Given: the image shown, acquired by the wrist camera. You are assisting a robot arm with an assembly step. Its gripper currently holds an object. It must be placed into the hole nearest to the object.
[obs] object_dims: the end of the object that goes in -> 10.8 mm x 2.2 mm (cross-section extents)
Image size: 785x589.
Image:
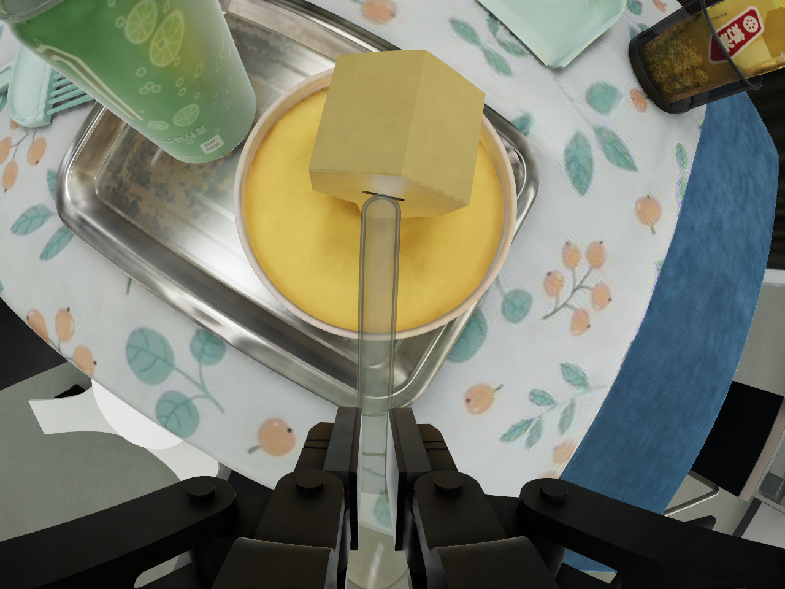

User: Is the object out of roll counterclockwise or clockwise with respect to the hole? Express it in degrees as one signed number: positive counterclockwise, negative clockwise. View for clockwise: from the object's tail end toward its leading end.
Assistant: 13.3
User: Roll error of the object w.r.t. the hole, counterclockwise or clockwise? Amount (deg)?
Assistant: 13.3° counterclockwise
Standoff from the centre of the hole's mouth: 0 mm
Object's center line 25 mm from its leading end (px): [378, 286]
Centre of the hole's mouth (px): [383, 196]
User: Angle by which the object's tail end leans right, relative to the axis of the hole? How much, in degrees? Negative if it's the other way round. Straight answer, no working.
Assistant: 8.4
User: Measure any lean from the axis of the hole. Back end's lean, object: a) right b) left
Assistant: a
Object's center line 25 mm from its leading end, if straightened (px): [364, 285]
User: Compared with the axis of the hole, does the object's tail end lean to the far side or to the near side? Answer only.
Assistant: Near side
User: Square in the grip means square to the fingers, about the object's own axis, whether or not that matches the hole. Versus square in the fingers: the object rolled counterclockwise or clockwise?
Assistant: Counterclockwise
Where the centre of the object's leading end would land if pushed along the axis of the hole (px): [381, 193]
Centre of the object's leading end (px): [381, 194]
